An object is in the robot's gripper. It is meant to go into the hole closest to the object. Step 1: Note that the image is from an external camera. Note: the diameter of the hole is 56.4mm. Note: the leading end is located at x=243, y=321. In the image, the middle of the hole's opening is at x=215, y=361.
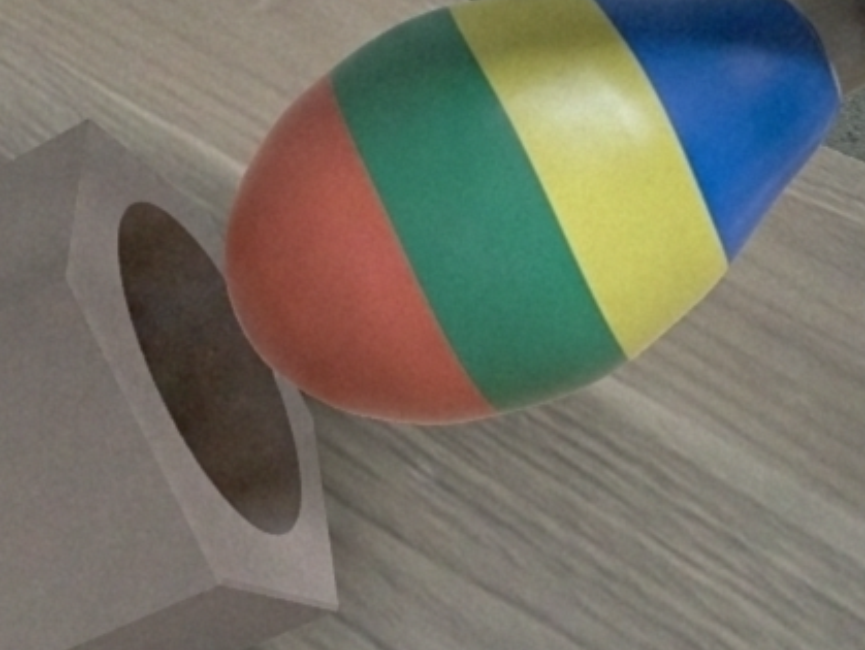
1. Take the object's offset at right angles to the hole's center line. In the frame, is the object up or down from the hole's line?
It's up from the line in the frame.
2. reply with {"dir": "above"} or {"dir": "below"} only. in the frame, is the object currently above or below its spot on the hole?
{"dir": "above"}
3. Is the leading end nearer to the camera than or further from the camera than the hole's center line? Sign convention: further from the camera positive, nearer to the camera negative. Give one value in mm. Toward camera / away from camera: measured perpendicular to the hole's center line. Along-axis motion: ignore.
-8.1
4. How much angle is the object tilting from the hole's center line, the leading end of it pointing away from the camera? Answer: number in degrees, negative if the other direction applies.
-1
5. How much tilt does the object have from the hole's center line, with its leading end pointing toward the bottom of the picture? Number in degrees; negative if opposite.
0
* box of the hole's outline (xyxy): [117, 202, 301, 534]
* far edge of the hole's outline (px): x=258, y=339
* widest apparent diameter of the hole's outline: 364 px
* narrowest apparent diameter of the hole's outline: 113 px
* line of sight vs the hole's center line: 72°
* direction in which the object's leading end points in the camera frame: [-0.87, 0.45, 0.22]
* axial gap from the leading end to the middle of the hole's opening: 9.3 mm
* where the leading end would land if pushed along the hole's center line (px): x=190, y=347
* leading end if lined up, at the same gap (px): x=266, y=337
